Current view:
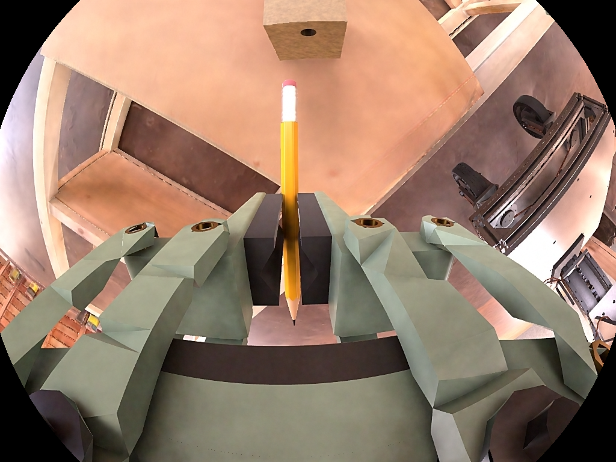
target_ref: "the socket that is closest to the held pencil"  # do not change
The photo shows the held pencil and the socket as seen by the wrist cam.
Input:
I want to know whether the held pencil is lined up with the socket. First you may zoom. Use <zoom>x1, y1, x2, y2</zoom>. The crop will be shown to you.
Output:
<zoom>190, 0, 340, 150</zoom>
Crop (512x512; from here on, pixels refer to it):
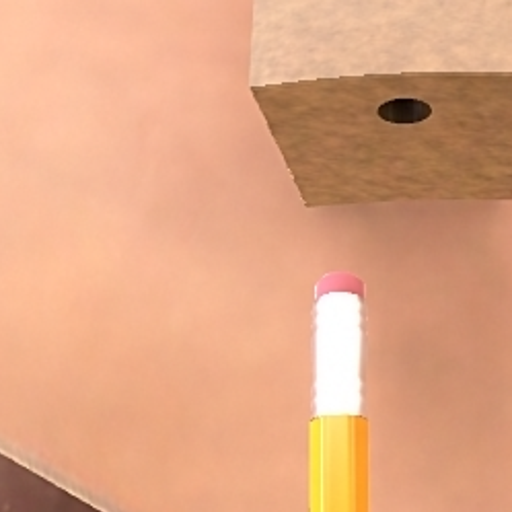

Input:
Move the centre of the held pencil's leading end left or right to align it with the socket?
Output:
right

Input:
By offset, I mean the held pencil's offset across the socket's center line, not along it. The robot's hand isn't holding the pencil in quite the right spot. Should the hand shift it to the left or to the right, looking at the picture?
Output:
It should shift it to the right.

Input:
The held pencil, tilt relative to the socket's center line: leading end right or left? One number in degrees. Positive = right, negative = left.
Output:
1

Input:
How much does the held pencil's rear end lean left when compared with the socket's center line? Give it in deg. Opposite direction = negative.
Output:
1

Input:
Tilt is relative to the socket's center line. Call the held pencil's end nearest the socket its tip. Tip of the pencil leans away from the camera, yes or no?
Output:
Yes

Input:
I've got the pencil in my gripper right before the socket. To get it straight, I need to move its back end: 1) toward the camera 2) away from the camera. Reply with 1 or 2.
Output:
2

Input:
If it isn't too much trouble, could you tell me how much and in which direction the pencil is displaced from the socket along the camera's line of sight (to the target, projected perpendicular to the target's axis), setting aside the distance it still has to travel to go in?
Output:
6 mm toward the camera

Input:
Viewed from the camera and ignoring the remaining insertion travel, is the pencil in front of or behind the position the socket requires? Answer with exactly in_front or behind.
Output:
in_front

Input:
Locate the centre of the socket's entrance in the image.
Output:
[404, 111]

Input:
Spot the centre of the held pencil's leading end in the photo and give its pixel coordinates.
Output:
[340, 278]

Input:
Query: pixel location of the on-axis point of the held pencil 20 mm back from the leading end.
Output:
[339, 408]

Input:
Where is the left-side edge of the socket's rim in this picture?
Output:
[377, 111]

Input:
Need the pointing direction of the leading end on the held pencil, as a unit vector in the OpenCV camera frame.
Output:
[-0.01, -0.98, -0.20]

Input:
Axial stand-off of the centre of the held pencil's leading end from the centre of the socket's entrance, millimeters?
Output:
33 mm

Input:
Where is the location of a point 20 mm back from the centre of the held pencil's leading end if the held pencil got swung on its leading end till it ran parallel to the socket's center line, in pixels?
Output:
[342, 411]

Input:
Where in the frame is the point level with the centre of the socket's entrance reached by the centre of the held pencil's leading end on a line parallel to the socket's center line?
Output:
[339, 93]
